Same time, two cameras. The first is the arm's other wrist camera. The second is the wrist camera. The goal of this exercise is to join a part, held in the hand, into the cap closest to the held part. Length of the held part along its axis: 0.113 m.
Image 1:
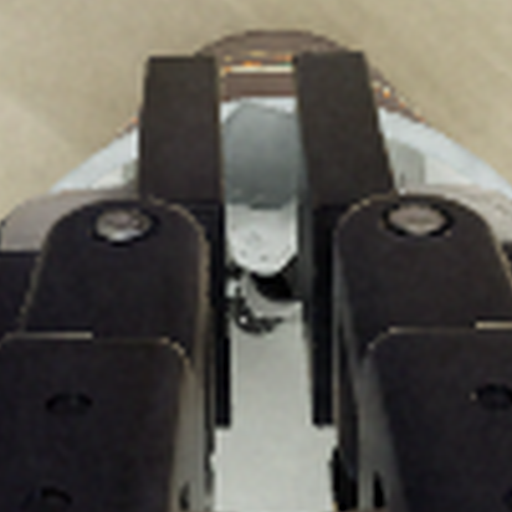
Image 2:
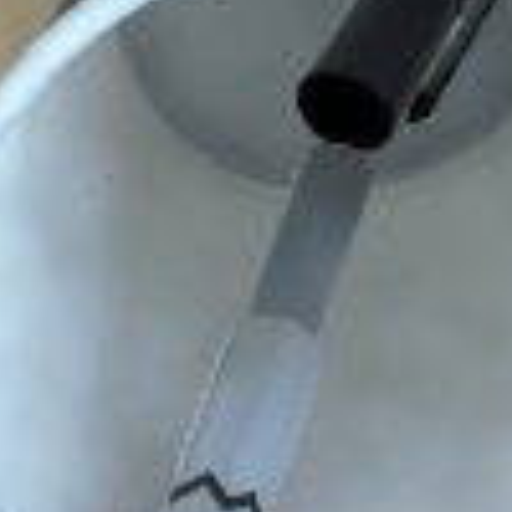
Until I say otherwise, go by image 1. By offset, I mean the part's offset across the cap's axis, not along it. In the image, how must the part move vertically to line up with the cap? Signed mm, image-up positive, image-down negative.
-2.8 mm

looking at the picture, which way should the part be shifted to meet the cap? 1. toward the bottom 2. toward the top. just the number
1

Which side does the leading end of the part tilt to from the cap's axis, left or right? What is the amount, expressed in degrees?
right, 6 degrees

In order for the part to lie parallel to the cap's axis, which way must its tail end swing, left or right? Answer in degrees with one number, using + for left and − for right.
-6

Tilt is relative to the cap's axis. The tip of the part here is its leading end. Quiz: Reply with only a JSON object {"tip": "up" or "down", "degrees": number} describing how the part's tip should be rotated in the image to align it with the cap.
{"tip": "down", "degrees": 7}

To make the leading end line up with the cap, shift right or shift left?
right

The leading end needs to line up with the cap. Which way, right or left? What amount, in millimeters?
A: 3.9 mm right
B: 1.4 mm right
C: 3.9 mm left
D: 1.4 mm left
A

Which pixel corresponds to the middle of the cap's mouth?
[284, 268]

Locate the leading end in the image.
[264, 247]

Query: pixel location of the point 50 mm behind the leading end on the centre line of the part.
[263, 219]

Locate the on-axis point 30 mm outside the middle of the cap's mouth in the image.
[309, 233]

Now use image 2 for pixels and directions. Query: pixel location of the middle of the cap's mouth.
[343, 112]

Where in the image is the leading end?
[337, 171]

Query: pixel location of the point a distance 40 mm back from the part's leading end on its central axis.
[239, 441]

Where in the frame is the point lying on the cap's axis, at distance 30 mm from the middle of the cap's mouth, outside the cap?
[230, 301]

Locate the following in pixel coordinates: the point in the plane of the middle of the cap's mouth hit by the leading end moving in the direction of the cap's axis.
[353, 144]

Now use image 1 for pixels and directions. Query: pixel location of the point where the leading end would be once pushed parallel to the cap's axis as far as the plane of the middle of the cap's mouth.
[262, 252]
